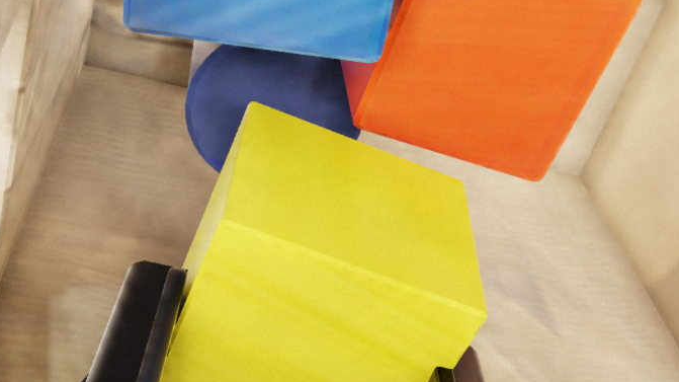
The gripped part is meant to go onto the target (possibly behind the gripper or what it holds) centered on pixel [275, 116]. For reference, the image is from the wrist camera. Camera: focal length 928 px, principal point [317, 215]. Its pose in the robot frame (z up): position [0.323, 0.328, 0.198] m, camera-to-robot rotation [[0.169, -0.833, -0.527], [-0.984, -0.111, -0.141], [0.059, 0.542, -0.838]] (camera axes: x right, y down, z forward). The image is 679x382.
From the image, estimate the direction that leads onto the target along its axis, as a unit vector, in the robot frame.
[0.00, 0.00, -1.00]
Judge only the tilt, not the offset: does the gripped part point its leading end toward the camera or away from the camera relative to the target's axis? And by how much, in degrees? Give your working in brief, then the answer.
If it were straight, the gripped part would be seen about 34° from end-on
It's seen about 34° from end-on
Its back end leans 34 - 34 = 0°
Answer: 0 degrees
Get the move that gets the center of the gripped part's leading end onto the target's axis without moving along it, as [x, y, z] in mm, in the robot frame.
[-0.1, 4.9, 0.0]
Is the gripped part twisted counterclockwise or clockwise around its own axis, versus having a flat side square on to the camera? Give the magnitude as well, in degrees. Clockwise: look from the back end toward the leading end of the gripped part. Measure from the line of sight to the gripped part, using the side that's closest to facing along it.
Clockwise, 18 degrees
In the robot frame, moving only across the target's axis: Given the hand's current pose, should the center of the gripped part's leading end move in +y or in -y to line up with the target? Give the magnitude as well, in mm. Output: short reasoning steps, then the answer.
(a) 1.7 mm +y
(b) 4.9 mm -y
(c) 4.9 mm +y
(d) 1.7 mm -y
Move right ≈ -4.8 mm, along [0.22, -0.98, 0.00]
Move away from the camera ≈ -1.0 mm, along [-0.98, -0.22, 0.00]
y: -4.8 × -0.98 + -1.0 × -0.22 = 4.9 mm
Answer: c
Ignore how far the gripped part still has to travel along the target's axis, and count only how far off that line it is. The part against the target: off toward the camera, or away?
away
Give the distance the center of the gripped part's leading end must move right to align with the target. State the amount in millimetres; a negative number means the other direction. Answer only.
-4.8
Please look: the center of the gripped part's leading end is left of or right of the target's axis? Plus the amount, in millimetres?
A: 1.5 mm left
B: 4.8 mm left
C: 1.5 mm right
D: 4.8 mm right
D
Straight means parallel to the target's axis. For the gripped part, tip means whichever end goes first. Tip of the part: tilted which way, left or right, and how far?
6° to the right
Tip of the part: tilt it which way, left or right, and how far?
6° to the left
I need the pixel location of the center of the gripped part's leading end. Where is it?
[316, 228]
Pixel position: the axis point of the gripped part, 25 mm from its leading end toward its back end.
[306, 355]
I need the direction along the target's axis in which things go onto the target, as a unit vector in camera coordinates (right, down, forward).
[-0.06, -0.54, 0.84]
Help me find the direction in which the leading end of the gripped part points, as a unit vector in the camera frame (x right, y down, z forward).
[0.05, -0.55, 0.83]
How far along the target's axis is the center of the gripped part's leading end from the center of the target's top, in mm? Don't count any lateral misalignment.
31.6 mm
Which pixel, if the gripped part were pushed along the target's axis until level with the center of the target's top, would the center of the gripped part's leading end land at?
[305, 120]
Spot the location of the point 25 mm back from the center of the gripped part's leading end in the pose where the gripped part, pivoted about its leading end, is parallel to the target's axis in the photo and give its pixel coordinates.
[329, 353]
